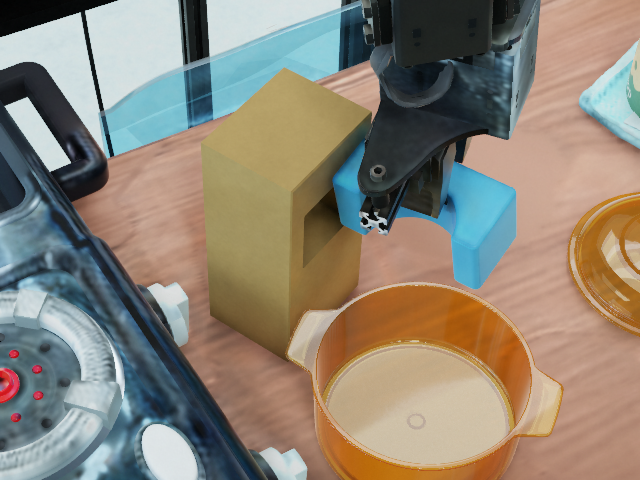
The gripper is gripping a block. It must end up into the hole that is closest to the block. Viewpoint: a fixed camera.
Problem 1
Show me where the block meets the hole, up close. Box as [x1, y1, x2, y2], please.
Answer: [260, 40, 580, 360]
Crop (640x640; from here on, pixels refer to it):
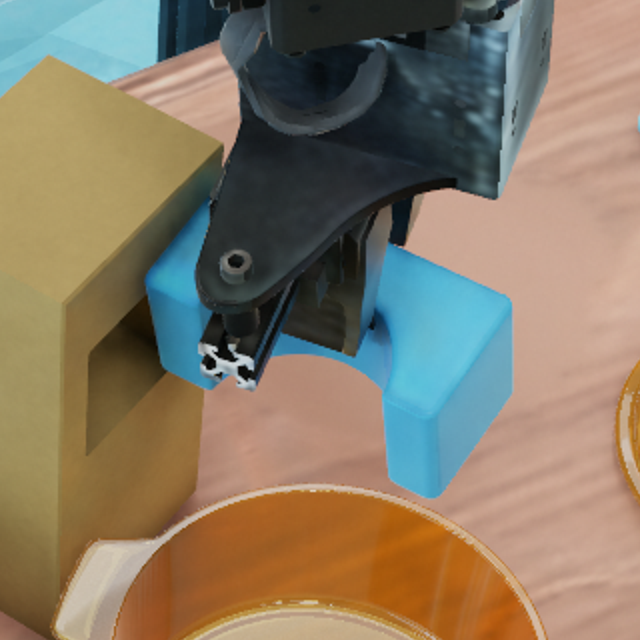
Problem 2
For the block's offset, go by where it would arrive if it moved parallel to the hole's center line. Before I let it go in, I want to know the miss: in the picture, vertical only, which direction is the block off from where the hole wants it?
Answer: Up
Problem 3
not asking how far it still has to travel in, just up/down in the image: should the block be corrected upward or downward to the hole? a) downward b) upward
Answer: a
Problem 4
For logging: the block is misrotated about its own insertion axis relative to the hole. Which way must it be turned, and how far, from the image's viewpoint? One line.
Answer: clockwise 10 degrees
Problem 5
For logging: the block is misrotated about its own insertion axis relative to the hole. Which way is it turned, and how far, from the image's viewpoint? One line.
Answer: counterclockwise 10 degrees
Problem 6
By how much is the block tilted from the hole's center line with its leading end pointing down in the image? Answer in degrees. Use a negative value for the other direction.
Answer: 2
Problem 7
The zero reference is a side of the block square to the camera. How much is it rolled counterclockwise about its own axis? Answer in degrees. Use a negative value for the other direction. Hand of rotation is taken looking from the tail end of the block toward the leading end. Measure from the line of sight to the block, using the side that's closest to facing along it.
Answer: -30
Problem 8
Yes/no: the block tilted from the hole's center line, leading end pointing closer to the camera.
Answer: No
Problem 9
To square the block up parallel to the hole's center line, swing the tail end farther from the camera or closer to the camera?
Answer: Farther
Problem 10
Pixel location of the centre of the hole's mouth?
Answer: x=136, y=355
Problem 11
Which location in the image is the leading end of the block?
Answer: x=192, y=268
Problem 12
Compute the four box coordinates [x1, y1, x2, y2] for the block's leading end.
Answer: [139, 168, 241, 366]
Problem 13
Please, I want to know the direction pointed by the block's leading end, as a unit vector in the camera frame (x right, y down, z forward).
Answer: [-0.82, -0.41, 0.41]
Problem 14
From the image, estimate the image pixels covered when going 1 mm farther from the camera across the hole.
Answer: 1.8
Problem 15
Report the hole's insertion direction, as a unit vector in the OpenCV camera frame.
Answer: [-0.81, -0.45, 0.36]
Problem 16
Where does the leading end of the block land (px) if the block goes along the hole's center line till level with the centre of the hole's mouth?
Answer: x=182, y=263
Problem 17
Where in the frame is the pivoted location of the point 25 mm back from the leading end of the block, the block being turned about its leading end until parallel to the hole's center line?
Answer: x=298, y=325
